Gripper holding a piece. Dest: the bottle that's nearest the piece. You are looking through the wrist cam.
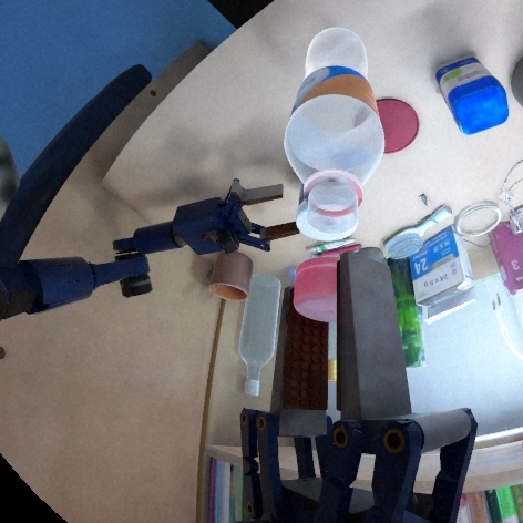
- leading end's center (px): [333, 275]
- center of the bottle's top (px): [332, 220]
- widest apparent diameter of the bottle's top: 52 px
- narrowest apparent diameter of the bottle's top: 32 px
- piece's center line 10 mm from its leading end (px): [331, 296]
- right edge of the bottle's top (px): [358, 220]
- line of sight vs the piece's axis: 62°
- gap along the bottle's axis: 33.2 mm
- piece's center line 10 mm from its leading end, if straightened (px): [332, 296]
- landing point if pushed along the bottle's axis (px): [334, 214]
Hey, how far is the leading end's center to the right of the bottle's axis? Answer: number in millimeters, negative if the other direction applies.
0.8
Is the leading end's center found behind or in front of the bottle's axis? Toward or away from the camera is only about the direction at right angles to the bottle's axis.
in front
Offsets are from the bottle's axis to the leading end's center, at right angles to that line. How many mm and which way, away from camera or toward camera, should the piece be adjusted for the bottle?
4.4 mm away from the camera.
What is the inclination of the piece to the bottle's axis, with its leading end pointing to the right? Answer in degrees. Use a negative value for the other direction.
3
